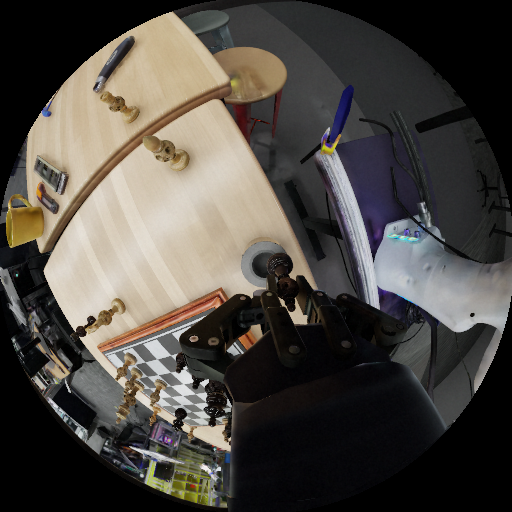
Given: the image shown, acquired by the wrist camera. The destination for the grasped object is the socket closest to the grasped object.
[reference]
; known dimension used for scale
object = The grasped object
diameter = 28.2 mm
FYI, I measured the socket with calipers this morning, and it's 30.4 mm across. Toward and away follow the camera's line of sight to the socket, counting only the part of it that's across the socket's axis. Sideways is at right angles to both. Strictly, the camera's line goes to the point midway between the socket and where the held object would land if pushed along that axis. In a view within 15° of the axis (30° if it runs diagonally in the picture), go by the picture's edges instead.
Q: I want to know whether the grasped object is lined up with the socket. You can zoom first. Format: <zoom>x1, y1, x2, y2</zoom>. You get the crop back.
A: <zoom>230, 230, 330, 330</zoom>
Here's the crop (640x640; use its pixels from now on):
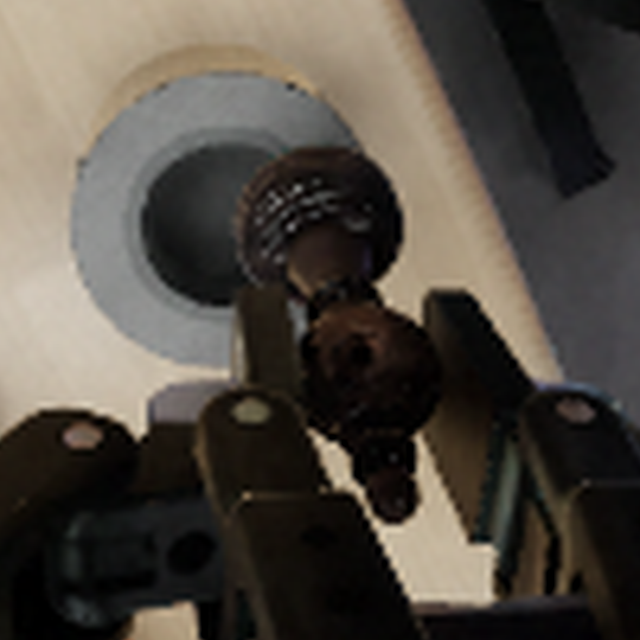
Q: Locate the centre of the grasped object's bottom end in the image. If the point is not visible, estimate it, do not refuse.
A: (315, 212)
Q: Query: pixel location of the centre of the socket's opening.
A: (226, 226)
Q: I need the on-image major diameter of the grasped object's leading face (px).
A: 164
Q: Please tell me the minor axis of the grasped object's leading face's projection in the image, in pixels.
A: 134
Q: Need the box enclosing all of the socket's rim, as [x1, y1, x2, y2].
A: [140, 143, 312, 307]
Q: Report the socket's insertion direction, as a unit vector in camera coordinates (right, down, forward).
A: [-0.02, -0.25, 0.97]
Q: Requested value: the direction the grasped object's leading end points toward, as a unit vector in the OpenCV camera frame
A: [-0.05, -0.51, 0.86]
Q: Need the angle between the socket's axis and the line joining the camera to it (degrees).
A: 17.8
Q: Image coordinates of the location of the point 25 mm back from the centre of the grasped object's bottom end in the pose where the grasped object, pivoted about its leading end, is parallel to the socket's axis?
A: (340, 259)
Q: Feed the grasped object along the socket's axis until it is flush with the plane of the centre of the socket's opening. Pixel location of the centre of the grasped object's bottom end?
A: (309, 202)
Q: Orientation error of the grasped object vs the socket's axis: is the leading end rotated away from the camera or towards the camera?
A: Towards
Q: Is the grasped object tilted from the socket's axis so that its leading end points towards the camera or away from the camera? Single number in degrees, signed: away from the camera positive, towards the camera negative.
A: -15.8
